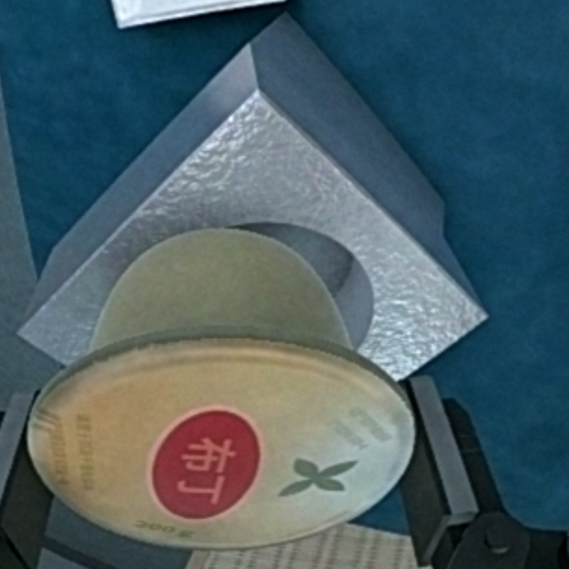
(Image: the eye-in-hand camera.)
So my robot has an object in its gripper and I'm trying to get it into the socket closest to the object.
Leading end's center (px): (219, 310)
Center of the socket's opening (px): (262, 320)
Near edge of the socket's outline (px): (260, 222)
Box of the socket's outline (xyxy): [147, 222, 374, 395]
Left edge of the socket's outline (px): (148, 323)
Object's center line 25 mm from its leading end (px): (220, 382)
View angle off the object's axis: 41 degrees
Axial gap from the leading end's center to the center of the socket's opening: 4.8 mm
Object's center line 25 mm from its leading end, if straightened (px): (219, 380)
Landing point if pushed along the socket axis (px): (219, 299)
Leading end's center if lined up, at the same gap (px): (263, 331)
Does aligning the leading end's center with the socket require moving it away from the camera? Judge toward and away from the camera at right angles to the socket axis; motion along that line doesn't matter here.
Yes
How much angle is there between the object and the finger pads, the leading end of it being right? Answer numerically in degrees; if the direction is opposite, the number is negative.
-1
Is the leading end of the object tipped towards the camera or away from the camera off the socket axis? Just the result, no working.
Towards
